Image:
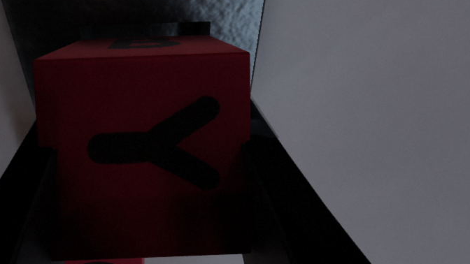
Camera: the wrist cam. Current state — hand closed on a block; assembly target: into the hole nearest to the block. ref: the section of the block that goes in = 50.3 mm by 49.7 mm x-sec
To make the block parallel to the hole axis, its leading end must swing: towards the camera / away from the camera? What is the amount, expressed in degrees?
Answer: 26° towards
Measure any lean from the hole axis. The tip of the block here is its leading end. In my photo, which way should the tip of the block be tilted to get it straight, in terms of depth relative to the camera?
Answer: Toward the camera
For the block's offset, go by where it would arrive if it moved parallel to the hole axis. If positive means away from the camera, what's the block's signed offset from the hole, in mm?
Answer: +2.5 mm
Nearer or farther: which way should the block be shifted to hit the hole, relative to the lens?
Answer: Nearer
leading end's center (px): (147, 98)
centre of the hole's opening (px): (147, 75)
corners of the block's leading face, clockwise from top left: (81, 39), (208, 34), (211, 156), (87, 160)
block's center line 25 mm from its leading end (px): (146, 120)
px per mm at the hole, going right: 2.3
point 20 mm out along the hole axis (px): (147, 109)
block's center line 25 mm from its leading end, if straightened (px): (147, 150)
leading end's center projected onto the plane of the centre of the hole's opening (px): (147, 80)
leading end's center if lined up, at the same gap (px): (147, 93)
